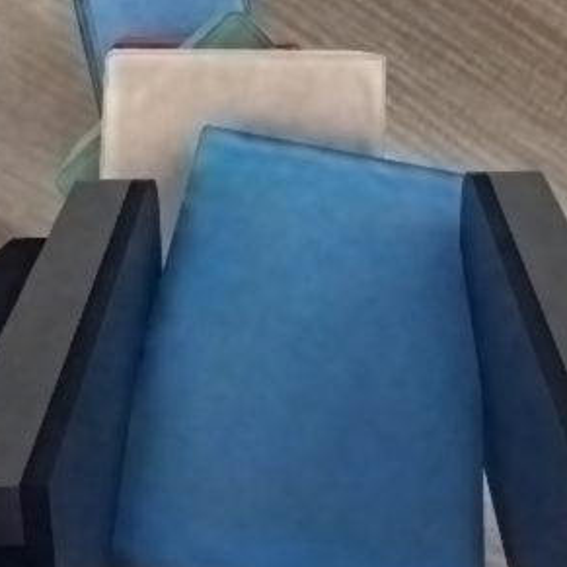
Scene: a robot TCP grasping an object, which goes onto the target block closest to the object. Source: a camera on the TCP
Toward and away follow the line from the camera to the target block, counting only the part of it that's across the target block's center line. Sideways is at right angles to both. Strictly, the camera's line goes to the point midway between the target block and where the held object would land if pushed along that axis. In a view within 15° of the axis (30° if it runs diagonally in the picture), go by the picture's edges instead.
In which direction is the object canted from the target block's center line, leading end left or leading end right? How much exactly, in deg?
8° right
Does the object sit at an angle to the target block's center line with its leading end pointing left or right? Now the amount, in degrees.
8° right
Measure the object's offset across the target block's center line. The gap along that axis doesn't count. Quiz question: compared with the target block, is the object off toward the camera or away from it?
Away from it
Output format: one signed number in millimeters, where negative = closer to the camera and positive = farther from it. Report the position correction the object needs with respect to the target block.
-12
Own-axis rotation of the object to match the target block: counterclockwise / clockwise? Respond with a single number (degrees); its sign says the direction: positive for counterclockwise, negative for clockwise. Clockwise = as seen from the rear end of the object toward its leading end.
10
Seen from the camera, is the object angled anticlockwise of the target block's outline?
No
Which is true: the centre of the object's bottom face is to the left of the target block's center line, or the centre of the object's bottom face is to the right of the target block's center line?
Right
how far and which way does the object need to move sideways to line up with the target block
1 mm left
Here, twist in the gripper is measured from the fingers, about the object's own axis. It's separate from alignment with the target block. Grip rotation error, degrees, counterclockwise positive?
-12°
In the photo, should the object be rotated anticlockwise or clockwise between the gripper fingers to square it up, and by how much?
It should be rotated 12° anticlockwise between the fingers.
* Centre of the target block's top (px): [246, 190]
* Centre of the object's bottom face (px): [317, 286]
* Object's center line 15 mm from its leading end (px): [319, 338]
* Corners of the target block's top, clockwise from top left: [102, 51], [388, 54], [384, 323], [91, 337]
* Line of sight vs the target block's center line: 12°
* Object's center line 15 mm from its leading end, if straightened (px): [346, 336]
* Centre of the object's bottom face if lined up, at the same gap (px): [250, 197]
